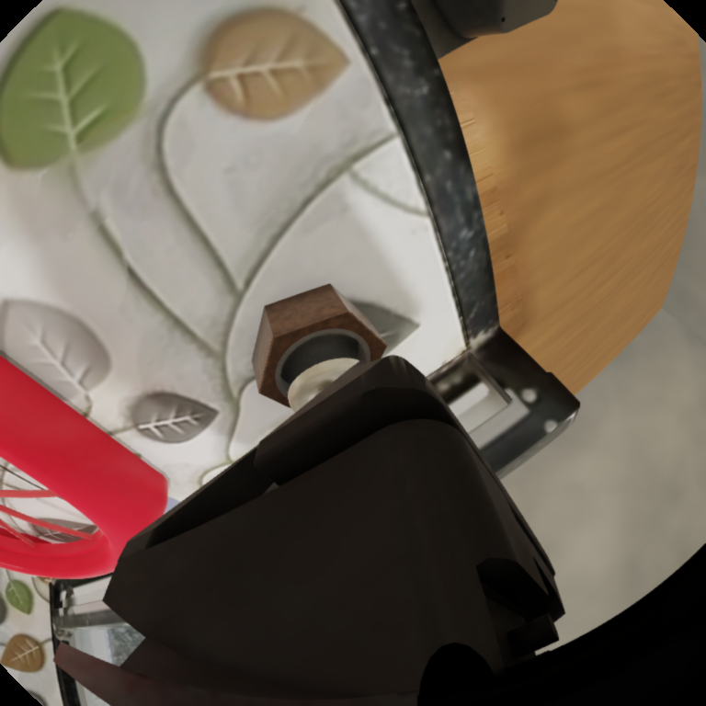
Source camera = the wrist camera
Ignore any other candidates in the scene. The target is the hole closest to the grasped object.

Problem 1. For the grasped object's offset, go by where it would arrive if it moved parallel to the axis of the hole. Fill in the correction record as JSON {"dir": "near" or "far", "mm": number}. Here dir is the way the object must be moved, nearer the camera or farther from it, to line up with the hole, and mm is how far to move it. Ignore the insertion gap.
{"dir": "near", "mm": 3.5}

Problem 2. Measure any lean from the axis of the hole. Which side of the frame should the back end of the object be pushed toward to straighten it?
Right

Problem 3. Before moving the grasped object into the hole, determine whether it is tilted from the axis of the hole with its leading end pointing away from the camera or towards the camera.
Towards

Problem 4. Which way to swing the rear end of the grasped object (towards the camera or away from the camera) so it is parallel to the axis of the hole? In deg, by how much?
8° towards
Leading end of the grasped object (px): x=329, y=385
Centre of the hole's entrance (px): x=324, y=370
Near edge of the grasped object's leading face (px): x=317, y=361
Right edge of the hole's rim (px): x=364, y=351
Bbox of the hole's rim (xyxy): [280, 333, 365, 401]
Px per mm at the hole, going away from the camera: 2.0
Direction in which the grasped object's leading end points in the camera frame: [-0.34, -0.73, 0.59]
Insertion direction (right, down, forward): [-0.36, -0.62, 0.70]
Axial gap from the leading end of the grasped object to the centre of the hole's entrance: 4.3 mm
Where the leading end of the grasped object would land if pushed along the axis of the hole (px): x=325, y=377
